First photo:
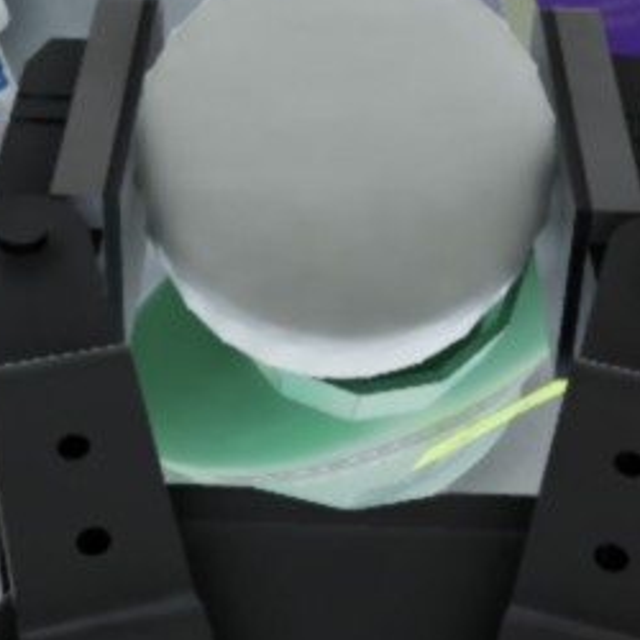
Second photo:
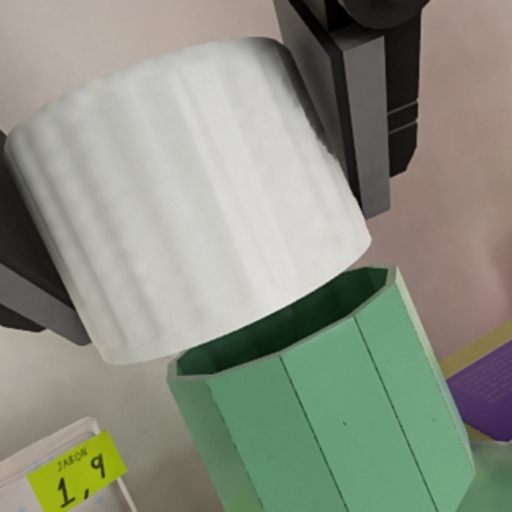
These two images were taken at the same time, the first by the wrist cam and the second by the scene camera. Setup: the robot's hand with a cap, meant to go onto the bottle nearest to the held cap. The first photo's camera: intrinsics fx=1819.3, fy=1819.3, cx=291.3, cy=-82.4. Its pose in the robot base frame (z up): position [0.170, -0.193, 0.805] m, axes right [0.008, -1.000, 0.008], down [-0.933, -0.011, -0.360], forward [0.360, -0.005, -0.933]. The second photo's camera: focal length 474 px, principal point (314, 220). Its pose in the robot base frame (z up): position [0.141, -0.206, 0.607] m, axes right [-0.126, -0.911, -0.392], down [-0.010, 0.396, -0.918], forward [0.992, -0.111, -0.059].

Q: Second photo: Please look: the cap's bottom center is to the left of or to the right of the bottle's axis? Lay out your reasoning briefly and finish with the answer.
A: Bottom at (242, 289), bottle at (283, 314)
Gap along the axis ≈ 5.5 mm
Pushed straight on, it lands at (256, 322)
Its miss has a component of 27.3 px to the left
Scale that way ≈ 6.59 px/mm
Offset = 27.3 / 6.59 = 4.1 mm
Final answer: Left

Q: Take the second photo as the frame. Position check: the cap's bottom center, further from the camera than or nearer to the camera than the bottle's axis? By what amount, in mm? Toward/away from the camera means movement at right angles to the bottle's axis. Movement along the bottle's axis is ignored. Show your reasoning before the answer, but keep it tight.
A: Bottom at (242, 289), bottle at (283, 314)
Gap along the axis ≈ 5.5 mm
Pushed straight on, it lands at (256, 322)
Its miss has a component of 4.8 px further from the camera
Scale that way ≈ 1.35 px/mm
Offset = 4.8 / 1.35 = 3.6 mm
Final answer: 3.6 mm further

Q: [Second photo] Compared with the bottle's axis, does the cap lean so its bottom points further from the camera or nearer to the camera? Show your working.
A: If it were straight, the cap would be seen about 83° from end-on
It's seen about 78° from end-on
Its top leans 83 - 78 = 5° nearer to the camera, so its bottom points further from the camera
Final answer: Further
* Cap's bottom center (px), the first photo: (338, 196)
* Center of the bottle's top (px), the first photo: (373, 234)
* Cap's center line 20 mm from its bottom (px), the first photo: (344, 168)
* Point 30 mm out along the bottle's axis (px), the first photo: (388, 176)
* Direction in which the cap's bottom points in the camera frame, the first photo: [-0.01, 0.29, 0.96]
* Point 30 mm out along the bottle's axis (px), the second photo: (202, 130)
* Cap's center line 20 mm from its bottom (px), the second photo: (188, 171)
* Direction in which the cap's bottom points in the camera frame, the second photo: [0.38, 0.91, 0.13]
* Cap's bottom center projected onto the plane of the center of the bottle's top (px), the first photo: (336, 206)
